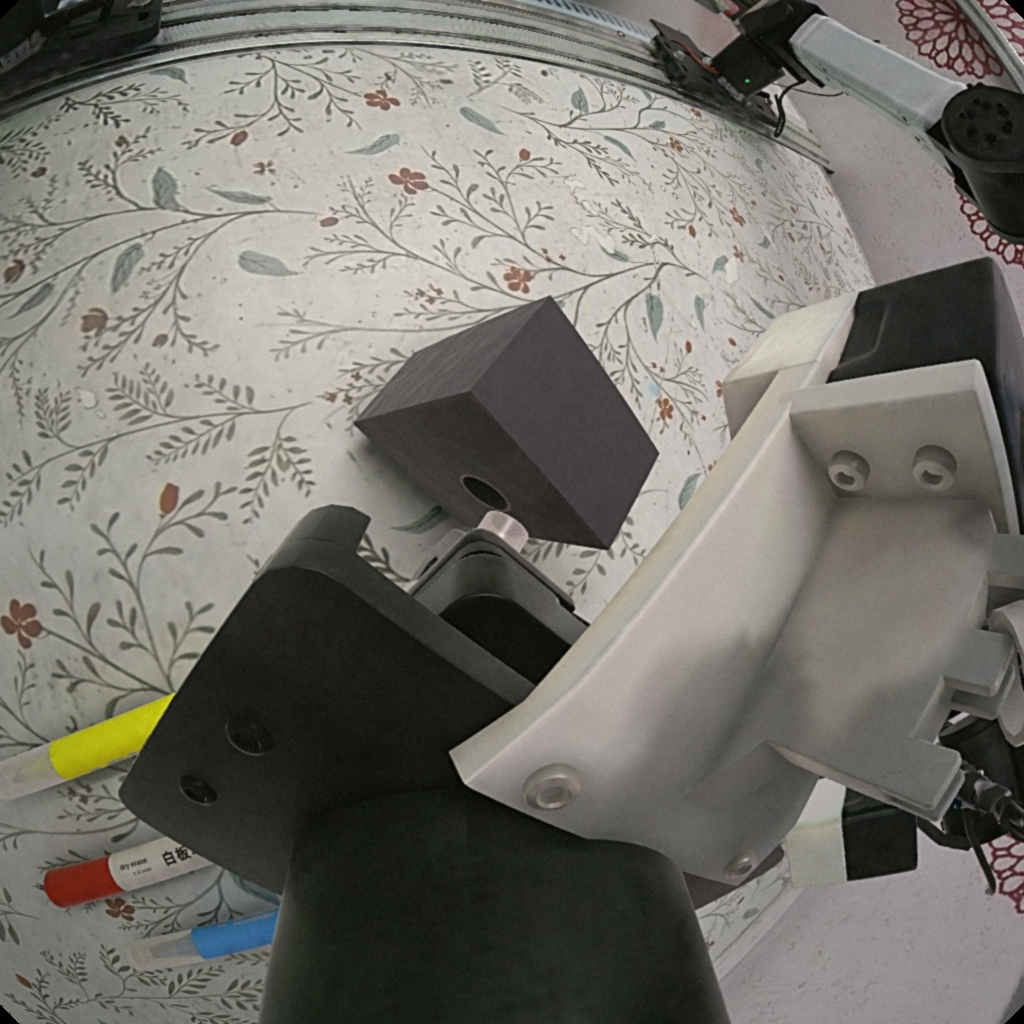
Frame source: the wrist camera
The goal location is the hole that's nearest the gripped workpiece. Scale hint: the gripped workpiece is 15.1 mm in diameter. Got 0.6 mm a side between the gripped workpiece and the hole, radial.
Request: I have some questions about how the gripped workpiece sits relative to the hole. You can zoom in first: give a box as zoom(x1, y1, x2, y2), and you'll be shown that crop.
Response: zoom(380, 430, 570, 620)
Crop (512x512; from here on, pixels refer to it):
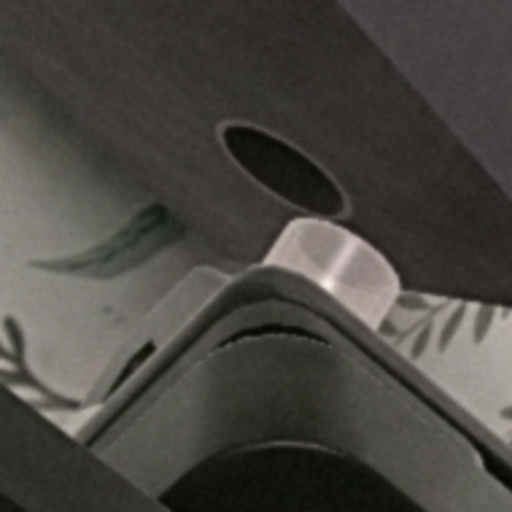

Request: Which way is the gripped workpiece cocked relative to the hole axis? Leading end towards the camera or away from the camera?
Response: Away

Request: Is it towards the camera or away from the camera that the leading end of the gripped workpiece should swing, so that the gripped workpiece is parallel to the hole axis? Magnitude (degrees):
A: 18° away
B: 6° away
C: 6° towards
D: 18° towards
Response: C

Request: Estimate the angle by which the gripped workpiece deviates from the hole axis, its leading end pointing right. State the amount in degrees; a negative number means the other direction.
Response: 0

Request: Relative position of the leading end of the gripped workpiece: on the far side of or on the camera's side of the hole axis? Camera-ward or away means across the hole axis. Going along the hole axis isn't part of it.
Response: Far side

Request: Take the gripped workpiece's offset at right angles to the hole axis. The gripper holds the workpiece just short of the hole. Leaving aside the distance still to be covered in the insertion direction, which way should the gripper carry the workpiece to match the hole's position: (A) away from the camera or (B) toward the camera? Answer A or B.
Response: B

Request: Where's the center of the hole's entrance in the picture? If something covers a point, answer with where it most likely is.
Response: (283, 171)

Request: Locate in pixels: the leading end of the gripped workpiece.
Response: (343, 259)

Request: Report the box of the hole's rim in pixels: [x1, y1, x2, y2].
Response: [223, 125, 344, 215]

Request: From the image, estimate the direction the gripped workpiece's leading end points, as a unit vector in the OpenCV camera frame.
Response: [0.49, -0.76, 0.43]

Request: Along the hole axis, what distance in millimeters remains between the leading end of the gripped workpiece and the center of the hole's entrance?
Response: 3.0 mm

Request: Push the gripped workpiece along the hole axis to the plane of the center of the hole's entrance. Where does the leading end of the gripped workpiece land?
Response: (356, 238)
